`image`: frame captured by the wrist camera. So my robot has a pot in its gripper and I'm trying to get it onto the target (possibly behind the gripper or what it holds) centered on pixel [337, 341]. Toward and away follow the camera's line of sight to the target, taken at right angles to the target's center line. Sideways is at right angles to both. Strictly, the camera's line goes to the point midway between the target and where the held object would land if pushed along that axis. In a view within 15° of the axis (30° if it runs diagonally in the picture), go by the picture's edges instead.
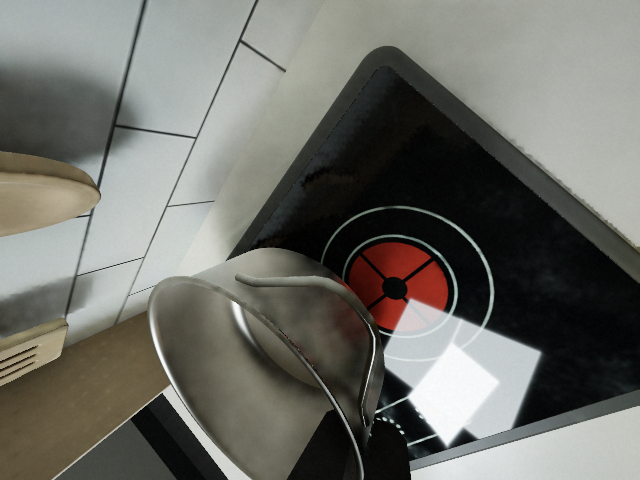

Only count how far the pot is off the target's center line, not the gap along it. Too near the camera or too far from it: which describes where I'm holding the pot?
Too near the camera.
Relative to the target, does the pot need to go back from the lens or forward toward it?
Back from the lens, 6.1 mm.
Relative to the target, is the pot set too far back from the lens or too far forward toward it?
Too far forward toward the lens, 6.1 mm.
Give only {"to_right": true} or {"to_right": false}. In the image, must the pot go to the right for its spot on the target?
{"to_right": true}
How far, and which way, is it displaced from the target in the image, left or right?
24.6 mm left
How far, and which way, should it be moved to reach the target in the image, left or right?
24.6 mm right
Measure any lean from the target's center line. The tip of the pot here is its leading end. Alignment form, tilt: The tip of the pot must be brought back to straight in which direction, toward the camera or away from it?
The tip must be brought back 8° away from the camera.
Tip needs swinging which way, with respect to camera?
Away from the camera.
